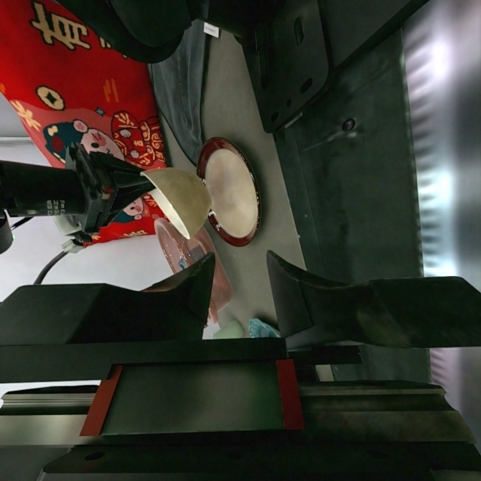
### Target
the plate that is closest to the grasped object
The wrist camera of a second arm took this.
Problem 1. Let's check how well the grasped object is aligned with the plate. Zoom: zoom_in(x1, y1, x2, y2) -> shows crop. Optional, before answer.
zoom_in(90, 40, 340, 290)
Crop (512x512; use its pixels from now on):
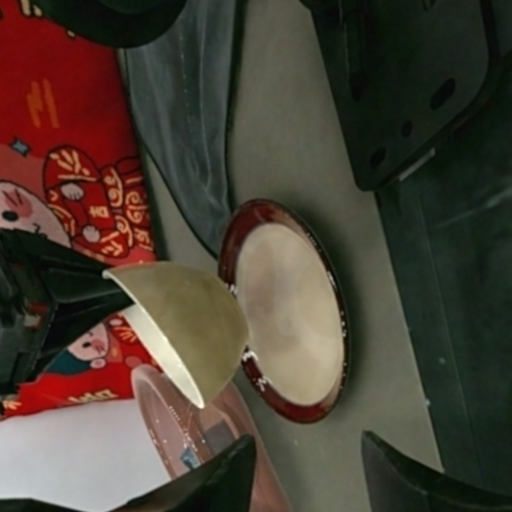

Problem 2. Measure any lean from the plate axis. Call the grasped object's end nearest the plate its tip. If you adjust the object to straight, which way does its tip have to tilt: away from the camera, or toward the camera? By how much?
Away from the camera, 3 degrees

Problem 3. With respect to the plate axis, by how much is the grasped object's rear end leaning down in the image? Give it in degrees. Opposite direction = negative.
15

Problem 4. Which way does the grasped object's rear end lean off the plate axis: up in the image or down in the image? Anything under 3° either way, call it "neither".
Down

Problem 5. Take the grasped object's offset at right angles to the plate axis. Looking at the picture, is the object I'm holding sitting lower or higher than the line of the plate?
higher

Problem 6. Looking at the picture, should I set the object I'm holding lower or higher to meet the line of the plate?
lower
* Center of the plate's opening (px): [269, 327]
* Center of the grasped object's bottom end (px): [224, 309]
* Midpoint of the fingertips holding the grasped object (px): [143, 293]
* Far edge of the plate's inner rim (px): [229, 334]
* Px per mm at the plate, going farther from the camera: 0.5
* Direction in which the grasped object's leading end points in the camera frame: [0.72, -0.59, 0.38]
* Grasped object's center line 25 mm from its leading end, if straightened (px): [196, 315]
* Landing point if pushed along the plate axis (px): [261, 301]
